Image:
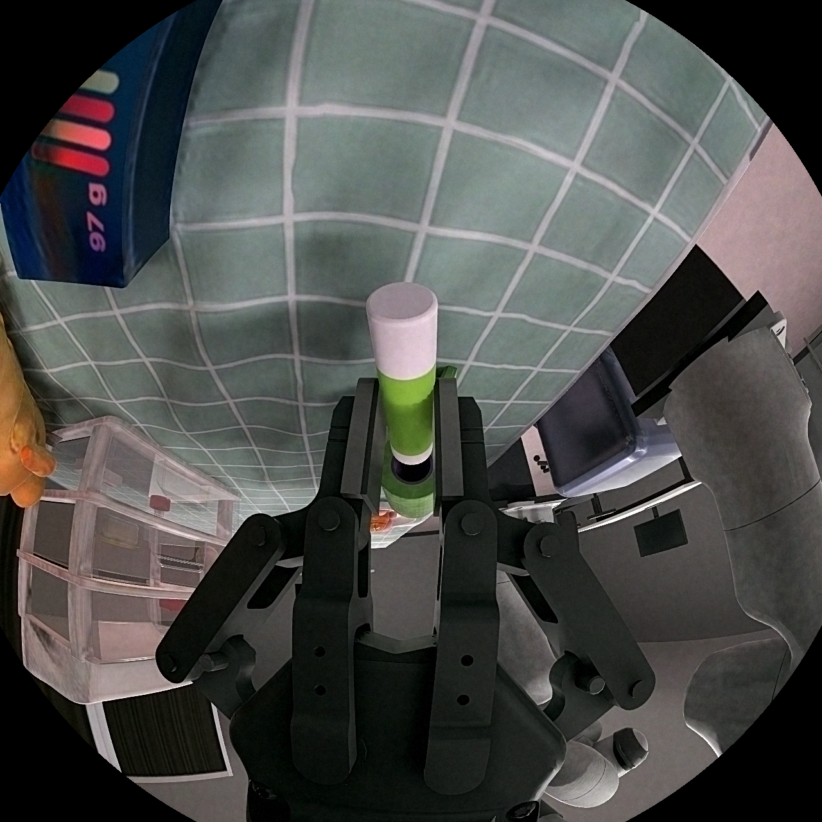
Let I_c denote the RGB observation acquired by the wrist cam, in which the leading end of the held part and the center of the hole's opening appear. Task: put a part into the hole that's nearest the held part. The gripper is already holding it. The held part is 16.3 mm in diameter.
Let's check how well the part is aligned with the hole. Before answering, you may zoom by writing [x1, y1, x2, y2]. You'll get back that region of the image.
[280, 300, 480, 500]
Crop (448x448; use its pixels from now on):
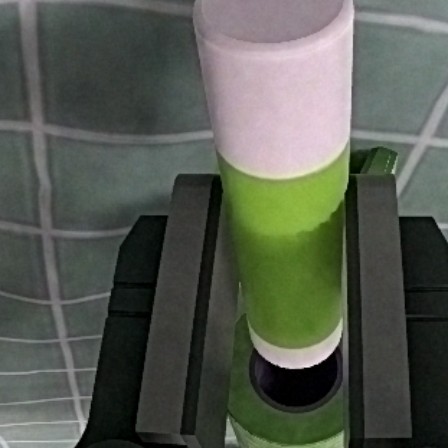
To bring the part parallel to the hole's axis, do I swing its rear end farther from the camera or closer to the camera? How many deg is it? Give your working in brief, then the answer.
If it were straight, the part would be seen about 23° from end-on
It's seen about 28° from end-on
Its rear end leans 28 - 23 = 5° farther from the camera, so its leading end points closer to the camera
Answer: closer, 5°
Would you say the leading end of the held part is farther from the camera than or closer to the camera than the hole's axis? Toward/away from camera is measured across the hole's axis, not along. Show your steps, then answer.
Leading end at (296, 328), hole at (296, 367)
Gap along the axis ≈ 25.7 mm
Pushed straight in, it lands at (298, 376)
Its miss has a component of 8.9 px closer to the camera
Scale that way ≈ 4.44 px/mm
Offset = 8.9 / 4.44 = 2.0 mm
Answer: closer
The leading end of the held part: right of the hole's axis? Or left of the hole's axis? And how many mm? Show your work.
Leading end at (296, 328), hole at (296, 367)
Gap along the axis ≈ 25.7 mm
Pushed straight in, it lands at (298, 376)
Its miss has a component of 1.6 px right
Scale that way ≈ 4.75 px/mm
Offset = 1.6 / 4.75 = 0.3 mm
Answer: right, 0.3 mm
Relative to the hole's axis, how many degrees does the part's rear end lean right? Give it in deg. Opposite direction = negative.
-1
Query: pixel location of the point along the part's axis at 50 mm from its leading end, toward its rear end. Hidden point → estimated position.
(281, 132)
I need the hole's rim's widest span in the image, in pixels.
83 px
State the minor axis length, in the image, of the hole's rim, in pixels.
76 px
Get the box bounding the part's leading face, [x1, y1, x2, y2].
[250, 289, 341, 370]
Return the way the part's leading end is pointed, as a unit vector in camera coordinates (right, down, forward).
[0.04, 0.57, 0.82]
